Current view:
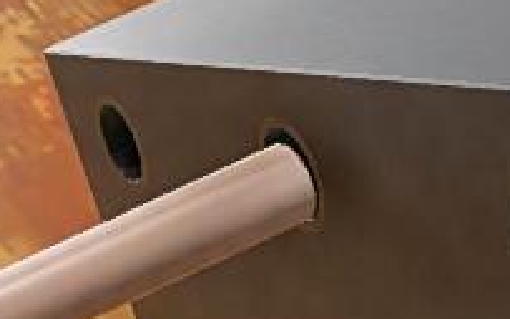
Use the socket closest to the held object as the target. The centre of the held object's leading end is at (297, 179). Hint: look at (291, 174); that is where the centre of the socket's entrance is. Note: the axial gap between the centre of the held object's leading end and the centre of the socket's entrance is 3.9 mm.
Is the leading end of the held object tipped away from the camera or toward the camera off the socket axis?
Toward
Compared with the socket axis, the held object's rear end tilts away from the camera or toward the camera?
Away
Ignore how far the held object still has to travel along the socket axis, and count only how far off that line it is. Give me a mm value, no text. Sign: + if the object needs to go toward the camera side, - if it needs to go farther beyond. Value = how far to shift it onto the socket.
-9.1
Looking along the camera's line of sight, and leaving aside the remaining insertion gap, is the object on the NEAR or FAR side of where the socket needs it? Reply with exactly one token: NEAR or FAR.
NEAR
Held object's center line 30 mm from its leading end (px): (55, 285)
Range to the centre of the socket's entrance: 23.8 cm
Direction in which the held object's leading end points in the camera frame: [0.91, -0.40, 0.15]
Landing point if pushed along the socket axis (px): (326, 166)
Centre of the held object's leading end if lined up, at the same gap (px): (262, 187)
